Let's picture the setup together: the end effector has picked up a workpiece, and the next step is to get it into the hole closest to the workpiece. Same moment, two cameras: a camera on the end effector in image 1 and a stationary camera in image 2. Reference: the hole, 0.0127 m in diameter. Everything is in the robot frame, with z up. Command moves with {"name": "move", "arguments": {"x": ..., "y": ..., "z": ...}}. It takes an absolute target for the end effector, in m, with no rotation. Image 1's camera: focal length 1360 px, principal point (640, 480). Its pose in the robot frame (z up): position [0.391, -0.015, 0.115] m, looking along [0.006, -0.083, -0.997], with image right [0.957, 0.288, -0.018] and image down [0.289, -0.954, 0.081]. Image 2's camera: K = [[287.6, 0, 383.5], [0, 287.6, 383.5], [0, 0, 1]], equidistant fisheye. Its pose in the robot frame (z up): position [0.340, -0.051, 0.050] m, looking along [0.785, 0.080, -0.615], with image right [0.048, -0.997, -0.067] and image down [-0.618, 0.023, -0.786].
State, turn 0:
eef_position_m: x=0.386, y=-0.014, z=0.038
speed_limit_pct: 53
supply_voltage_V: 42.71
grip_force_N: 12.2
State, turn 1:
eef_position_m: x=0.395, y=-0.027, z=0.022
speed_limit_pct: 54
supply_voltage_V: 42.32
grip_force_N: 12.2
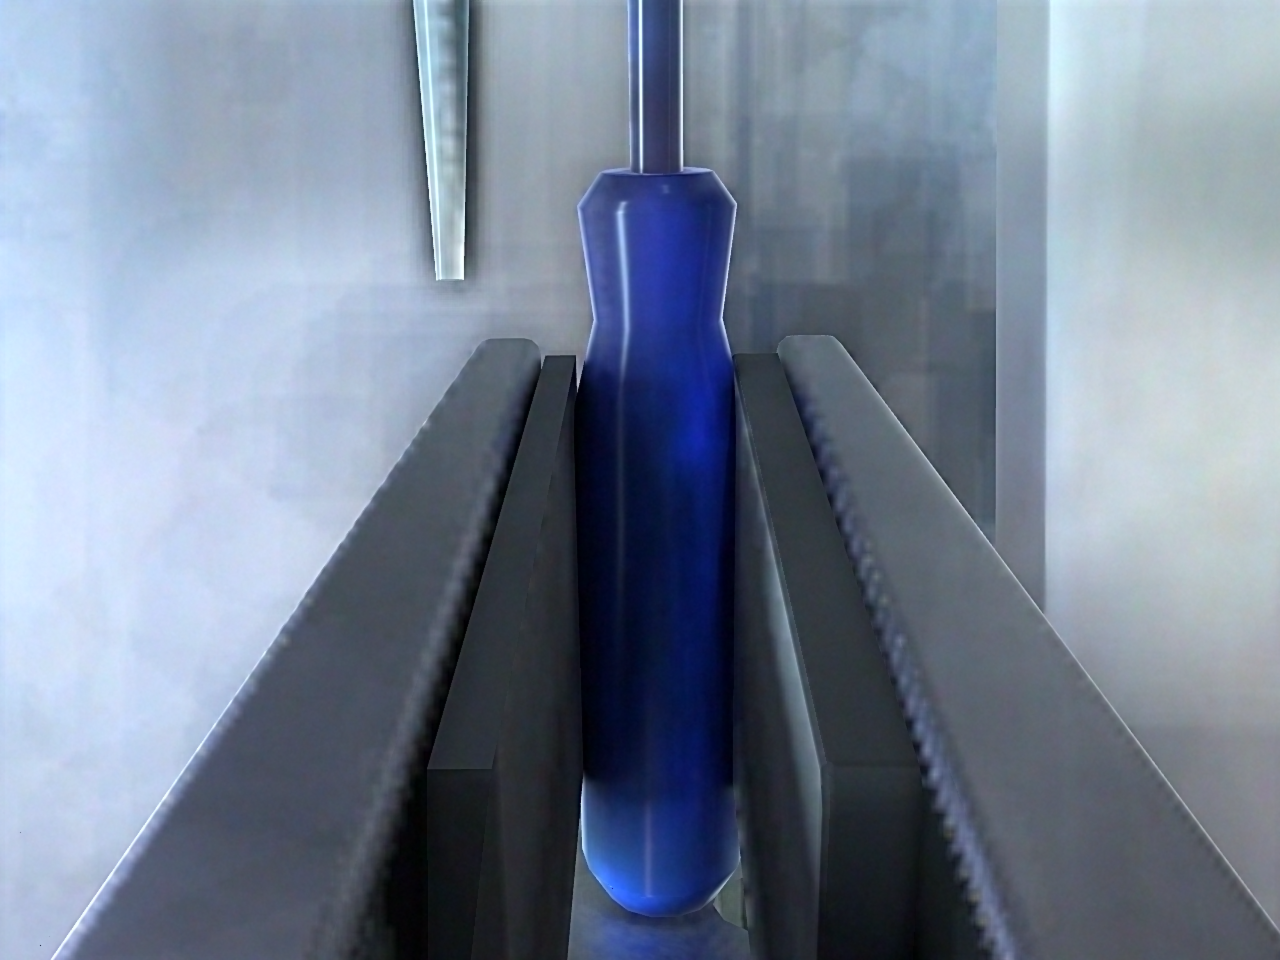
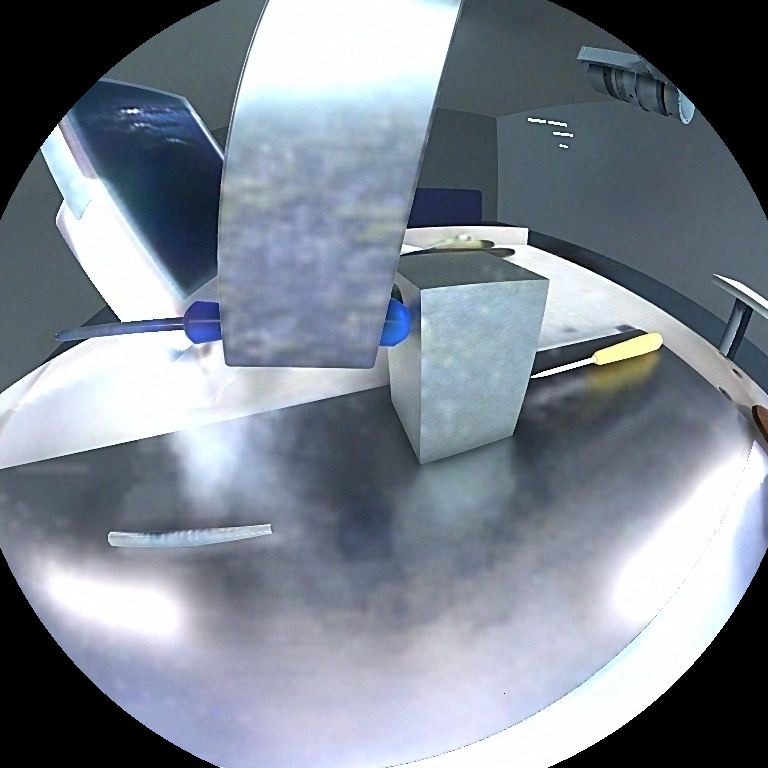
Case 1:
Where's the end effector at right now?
x=0.395, y=-0.027, z=0.022
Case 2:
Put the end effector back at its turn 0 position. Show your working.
Now at x=0.395, y=-0.027, z=0.022
Move by x=-0.009, y=0.013, z=0.016
x: 0.395 - 0.009 = 0.386
y: -0.027 + 0.013 = -0.014
z: 0.022 + 0.016 = 0.038
=> {"name": "move", "arguments": {"x": 0.386, "y": -0.014, "z": 0.038}}
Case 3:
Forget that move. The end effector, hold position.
{"name": "move", "arguments": {"x": 0.395, "y": -0.027, "z": 0.022}}
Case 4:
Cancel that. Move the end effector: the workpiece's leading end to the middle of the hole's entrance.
{"name": "move", "arguments": {"x": 0.405, "y": -0.025, "z": 0.022}}
